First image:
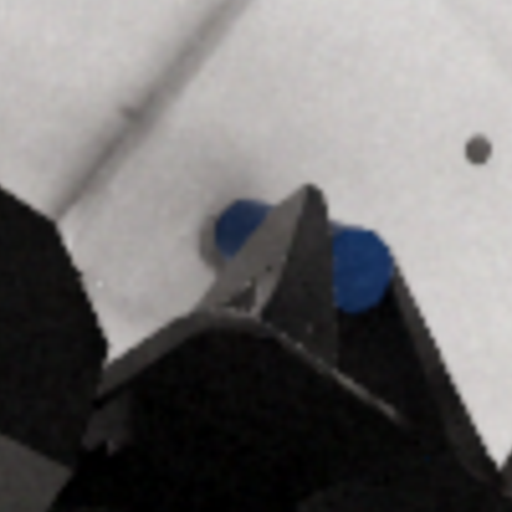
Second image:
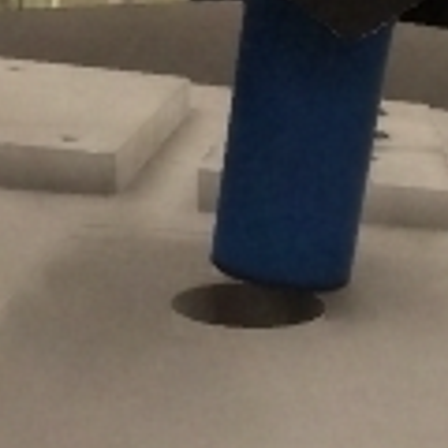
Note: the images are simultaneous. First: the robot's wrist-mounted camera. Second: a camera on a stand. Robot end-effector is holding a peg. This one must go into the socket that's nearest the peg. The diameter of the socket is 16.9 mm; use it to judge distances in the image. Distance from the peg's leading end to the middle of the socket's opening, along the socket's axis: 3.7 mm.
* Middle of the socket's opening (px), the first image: (233, 241)
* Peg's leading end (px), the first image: (245, 232)
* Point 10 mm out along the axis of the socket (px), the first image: (248, 253)
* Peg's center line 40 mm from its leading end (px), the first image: (331, 262)
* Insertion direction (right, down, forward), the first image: [-0.47, -0.18, 0.87]
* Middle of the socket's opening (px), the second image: (250, 303)
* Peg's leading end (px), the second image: (280, 273)
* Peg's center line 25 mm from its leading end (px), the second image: (313, 61)
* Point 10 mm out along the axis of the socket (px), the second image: (251, 221)
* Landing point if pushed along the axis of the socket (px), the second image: (280, 303)
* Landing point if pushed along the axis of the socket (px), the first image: (239, 228)
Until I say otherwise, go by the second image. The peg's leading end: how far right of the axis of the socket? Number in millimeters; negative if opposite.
3.4
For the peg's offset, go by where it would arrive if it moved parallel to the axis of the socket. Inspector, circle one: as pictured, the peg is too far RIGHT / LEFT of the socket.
Right
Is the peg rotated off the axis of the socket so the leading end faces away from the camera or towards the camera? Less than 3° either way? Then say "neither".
neither
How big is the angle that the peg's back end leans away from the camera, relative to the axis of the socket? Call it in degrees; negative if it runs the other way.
1.3
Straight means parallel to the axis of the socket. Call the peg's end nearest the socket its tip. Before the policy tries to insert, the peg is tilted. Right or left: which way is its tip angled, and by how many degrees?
Left, 6.8 degrees
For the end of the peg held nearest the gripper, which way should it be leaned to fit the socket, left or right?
left
